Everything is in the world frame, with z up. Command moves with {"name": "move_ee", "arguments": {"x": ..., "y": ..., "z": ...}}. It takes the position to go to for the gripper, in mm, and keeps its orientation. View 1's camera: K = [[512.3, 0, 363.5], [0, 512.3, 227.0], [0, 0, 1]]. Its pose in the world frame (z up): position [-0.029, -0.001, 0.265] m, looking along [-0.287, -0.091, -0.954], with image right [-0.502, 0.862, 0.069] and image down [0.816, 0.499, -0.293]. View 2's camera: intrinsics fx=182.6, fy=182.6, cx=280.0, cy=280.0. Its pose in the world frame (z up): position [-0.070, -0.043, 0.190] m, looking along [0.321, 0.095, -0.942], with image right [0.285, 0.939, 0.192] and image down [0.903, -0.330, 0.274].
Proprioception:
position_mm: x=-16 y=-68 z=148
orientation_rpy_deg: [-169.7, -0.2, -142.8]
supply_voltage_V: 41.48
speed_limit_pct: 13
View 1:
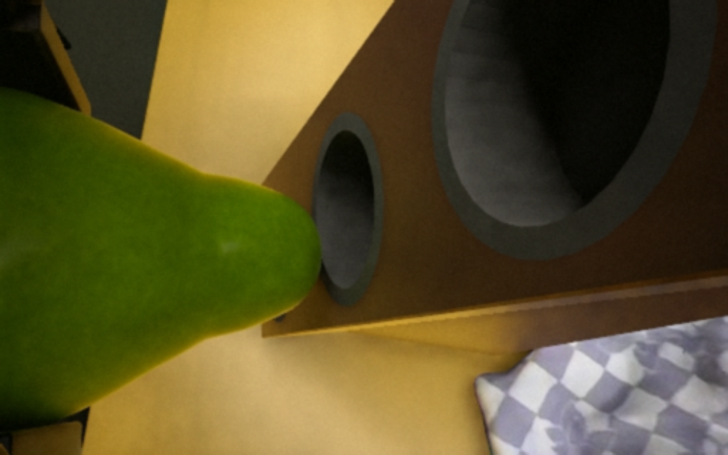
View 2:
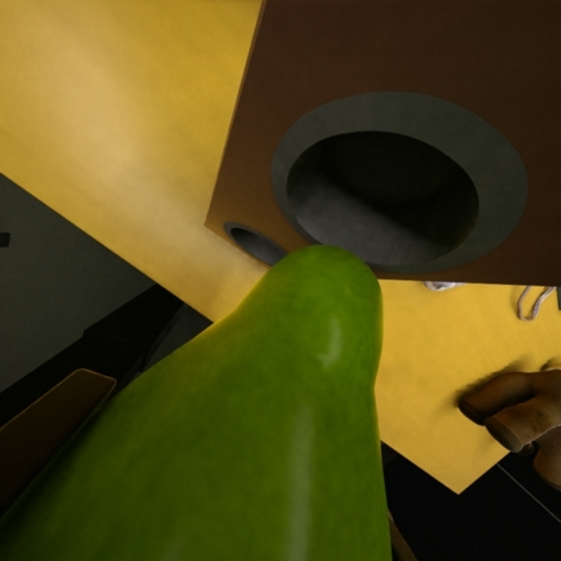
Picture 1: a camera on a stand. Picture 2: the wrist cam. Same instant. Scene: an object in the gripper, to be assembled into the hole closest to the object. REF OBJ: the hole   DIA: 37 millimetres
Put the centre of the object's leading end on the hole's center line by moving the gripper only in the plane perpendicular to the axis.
{"name": "move_ee", "arguments": {"x": -24, "y": -69, "z": 159}}
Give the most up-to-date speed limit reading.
13%
